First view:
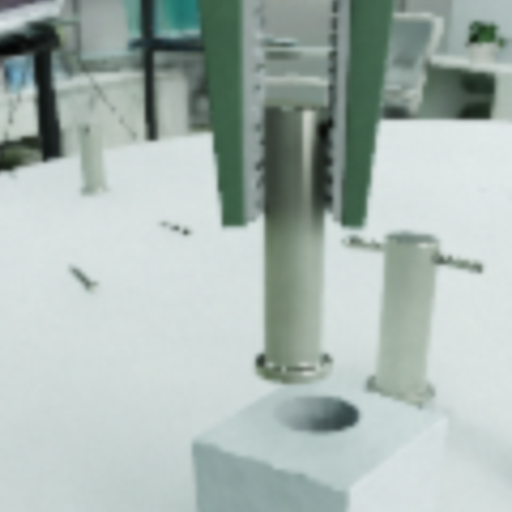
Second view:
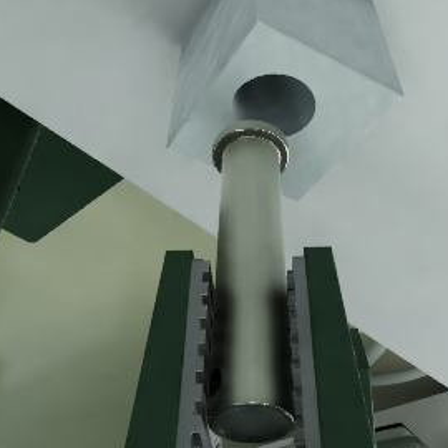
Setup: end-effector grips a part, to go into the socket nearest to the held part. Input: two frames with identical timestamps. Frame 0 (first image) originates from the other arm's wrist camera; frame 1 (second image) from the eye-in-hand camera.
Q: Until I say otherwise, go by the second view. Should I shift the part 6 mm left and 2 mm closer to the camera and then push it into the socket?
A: No. That move goes the wrong way. Tilt the part's rear end 3 deg farther from the camera, pivoting on its leading end. Move the part 6 mm right and 2 mm closer to the camera. Then guide it straight in.
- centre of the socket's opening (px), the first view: [316, 413]
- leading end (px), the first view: [293, 371]
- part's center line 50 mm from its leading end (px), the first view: [295, 168]
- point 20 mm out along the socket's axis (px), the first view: [319, 340]
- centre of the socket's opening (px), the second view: [273, 107]
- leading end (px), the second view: [250, 148]
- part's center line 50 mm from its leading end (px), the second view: [250, 340]
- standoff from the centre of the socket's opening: 12 mm
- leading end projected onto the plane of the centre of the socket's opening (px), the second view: [250, 114]
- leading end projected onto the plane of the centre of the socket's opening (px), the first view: [292, 416]
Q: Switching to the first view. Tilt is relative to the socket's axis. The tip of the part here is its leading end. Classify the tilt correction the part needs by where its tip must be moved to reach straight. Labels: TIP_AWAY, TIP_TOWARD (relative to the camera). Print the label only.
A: TIP_AWAY
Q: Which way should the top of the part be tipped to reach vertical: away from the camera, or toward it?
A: toward
